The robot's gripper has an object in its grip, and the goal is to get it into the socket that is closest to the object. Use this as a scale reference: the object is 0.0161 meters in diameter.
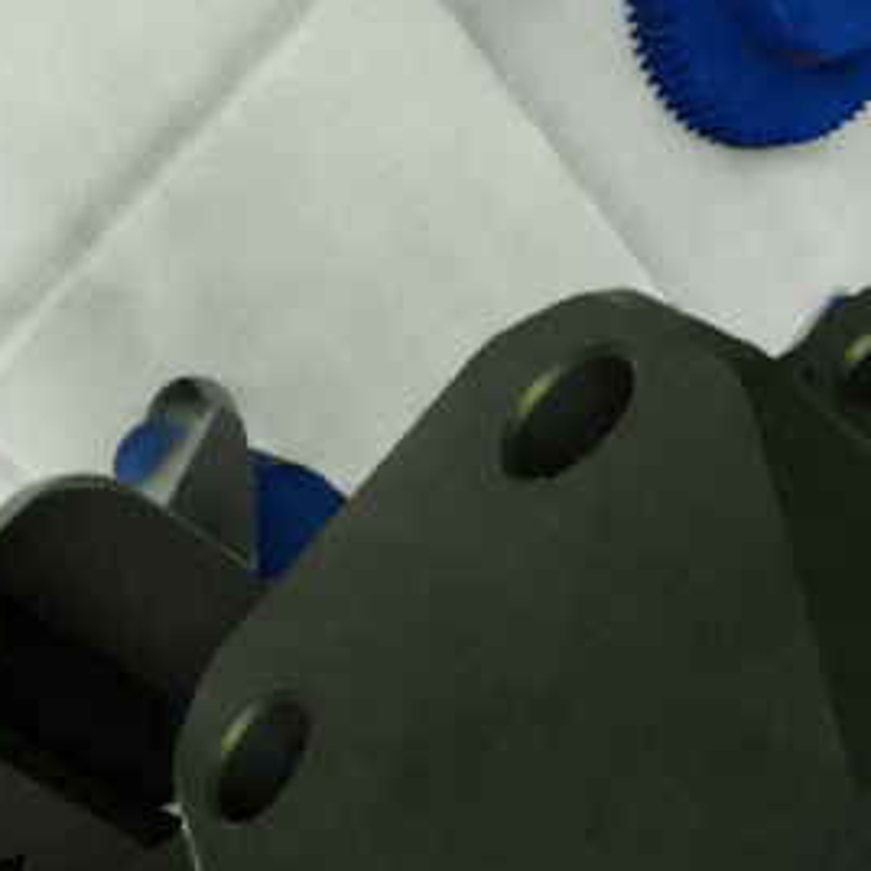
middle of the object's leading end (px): [159, 467]
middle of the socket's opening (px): [193, 427]
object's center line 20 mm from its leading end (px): [204, 489]
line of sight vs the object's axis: 21°
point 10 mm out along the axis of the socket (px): [217, 433]
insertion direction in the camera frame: [-0.33, -0.16, 0.93]
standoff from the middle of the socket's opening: 4.5 mm
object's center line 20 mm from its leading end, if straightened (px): [209, 484]
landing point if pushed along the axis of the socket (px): [149, 464]
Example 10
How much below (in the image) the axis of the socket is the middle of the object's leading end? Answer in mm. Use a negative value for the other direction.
7.8
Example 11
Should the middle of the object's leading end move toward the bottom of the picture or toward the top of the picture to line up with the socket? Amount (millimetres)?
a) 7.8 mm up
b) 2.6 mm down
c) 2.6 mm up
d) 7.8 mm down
a
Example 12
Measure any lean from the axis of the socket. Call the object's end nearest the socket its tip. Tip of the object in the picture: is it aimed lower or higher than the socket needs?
higher
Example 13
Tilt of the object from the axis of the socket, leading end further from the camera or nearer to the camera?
further
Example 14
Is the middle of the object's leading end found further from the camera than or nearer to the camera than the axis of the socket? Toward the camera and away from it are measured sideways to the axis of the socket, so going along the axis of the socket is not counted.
nearer
